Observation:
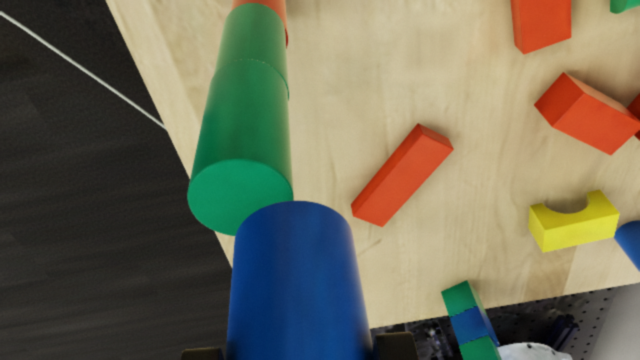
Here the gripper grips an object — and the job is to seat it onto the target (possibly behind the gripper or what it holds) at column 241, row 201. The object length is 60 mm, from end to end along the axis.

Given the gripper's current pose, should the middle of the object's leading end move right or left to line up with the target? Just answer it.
left
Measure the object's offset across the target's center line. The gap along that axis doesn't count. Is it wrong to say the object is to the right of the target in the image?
No
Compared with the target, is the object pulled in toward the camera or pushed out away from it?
Pulled in
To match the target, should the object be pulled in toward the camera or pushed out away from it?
Pushed out
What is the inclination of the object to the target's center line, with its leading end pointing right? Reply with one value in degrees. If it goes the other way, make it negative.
0
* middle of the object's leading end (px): (294, 242)
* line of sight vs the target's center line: 43 degrees
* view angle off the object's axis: 48 degrees
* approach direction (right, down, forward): [-0.08, -0.64, 0.76]
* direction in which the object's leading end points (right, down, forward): [-0.08, -0.65, 0.75]
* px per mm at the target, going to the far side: 2.6
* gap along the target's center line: 18.0 mm
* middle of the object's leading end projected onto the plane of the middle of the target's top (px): (291, 194)
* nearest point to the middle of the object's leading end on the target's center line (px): (238, 250)
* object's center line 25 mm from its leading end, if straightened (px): (299, 331)
